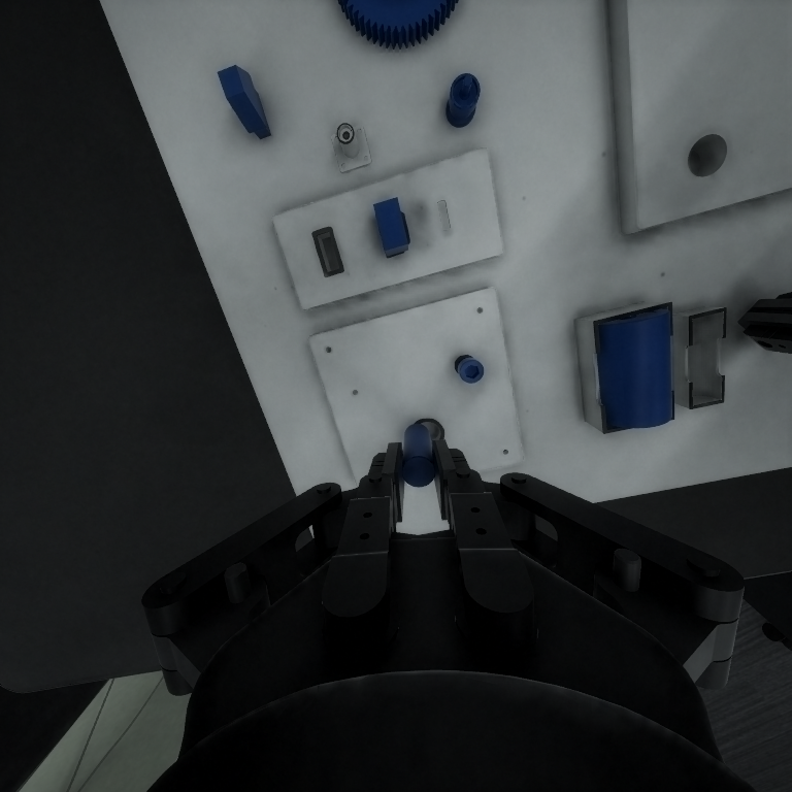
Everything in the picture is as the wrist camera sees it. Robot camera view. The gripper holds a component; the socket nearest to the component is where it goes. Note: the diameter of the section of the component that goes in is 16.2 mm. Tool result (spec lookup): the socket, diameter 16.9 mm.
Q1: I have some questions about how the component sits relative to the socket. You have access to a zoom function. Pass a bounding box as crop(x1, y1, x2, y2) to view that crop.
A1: crop(360, 390, 470, 500)
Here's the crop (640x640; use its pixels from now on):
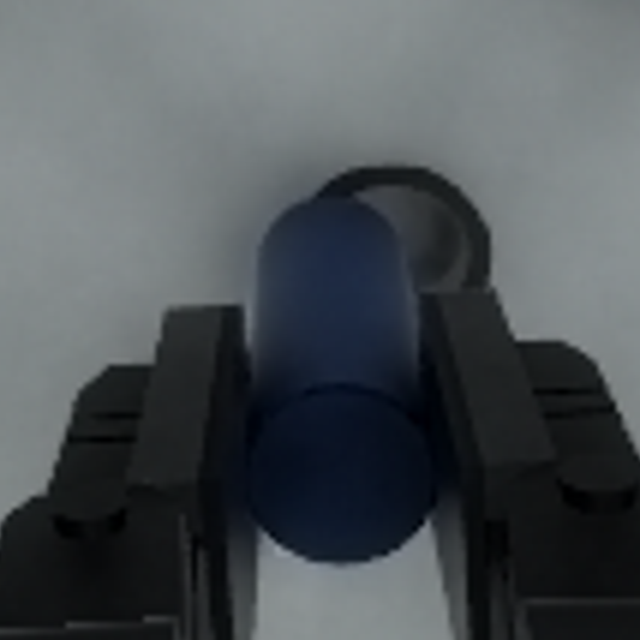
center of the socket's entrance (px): (391, 258)
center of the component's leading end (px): (331, 266)
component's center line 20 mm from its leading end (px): (334, 335)
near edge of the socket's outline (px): (386, 185)
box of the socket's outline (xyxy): [313, 186, 469, 329]
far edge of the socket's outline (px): (397, 330)
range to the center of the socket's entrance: 19.9 cm
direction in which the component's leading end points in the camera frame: [0.05, -0.21, 0.98]
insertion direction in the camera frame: [0.05, -0.28, 0.96]
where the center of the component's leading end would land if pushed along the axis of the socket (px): (330, 256)
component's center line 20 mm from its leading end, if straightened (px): (334, 349)
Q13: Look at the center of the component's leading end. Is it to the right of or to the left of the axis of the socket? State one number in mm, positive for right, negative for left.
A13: -7
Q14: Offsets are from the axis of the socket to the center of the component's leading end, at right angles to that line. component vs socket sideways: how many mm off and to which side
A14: 7 mm, left
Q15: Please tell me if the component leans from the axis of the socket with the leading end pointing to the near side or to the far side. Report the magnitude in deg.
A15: far side, 4°
